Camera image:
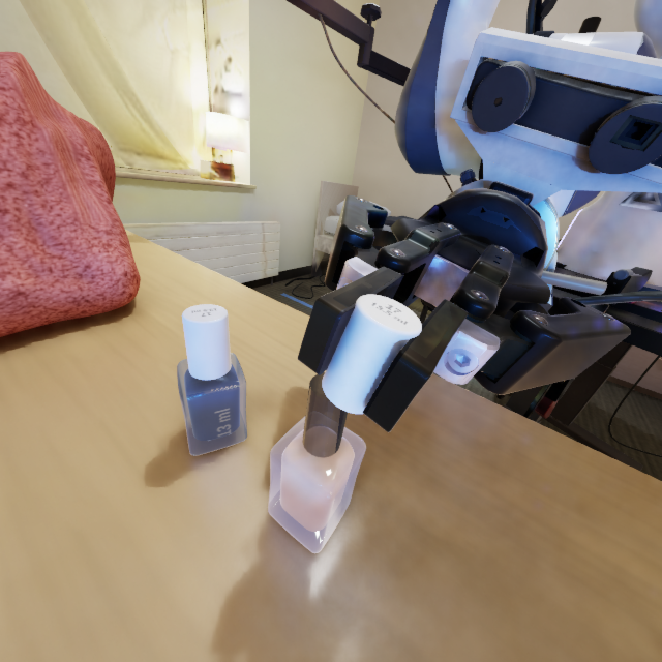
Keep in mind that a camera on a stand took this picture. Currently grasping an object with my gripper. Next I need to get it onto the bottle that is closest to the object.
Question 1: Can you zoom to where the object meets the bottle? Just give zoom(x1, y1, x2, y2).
zoom(240, 290, 460, 510)
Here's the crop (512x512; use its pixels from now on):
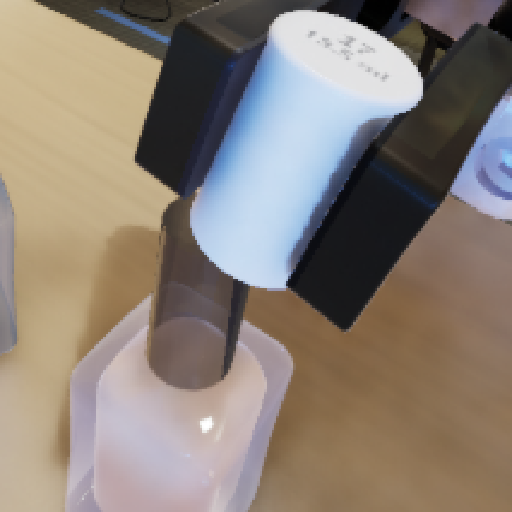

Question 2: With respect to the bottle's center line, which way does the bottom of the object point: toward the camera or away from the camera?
Away

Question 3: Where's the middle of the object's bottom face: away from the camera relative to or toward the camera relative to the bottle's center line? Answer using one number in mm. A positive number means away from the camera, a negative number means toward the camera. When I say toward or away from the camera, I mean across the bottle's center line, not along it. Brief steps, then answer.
Bottom at (255, 232), bottle at (212, 222)
Gap along the axis ≈ 2.0 mm
Pushed straight on, it lands at (252, 244)
Its miss has a component of 12.5 px toward the camera
Scale that way ≈ 5.16 px/mm
Offset = 12.5 / 5.16 = 2.4 mm
Answer: -2.4

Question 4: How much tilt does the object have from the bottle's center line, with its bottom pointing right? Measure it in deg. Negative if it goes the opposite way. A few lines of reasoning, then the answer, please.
Bottom at (255, 232)
20 mm back along its center line: (319, 108)
If it were straight, that would be at (286, 92)
The difference has a component of 35.2 px right
At about 9.29 px/mm, that's 35.2 / 9.29 = 3.8 mm
Its back end leans asin(3.8 / 20) = 11° that way, so its bottom points left
Answer: -11

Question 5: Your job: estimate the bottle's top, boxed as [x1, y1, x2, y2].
[161, 191, 261, 258]

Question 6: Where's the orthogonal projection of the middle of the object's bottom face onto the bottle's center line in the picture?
(214, 210)
